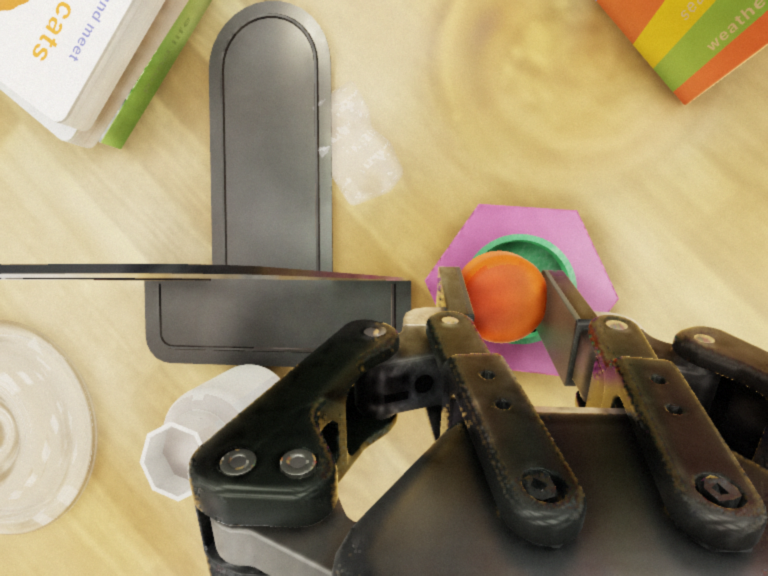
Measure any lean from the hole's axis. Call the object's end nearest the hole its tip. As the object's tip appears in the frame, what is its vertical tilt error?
Tip tilted up
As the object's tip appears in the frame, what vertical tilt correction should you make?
Tip tilted down
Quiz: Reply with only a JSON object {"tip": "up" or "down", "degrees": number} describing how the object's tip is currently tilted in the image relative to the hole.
{"tip": "up", "degrees": 10}
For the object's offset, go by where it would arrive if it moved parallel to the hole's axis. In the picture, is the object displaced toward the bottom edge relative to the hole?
Yes
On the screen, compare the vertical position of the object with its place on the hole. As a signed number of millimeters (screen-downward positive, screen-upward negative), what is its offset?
+0.9 mm
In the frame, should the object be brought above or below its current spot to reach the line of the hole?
Above
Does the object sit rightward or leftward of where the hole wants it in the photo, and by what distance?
Leftward, 8.2 mm
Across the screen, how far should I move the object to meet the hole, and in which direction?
8.2 mm to the right
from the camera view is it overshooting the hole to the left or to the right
to the left
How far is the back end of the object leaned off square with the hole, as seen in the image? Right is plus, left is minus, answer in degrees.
10°
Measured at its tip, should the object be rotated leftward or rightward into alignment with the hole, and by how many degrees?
Rightward, 10°
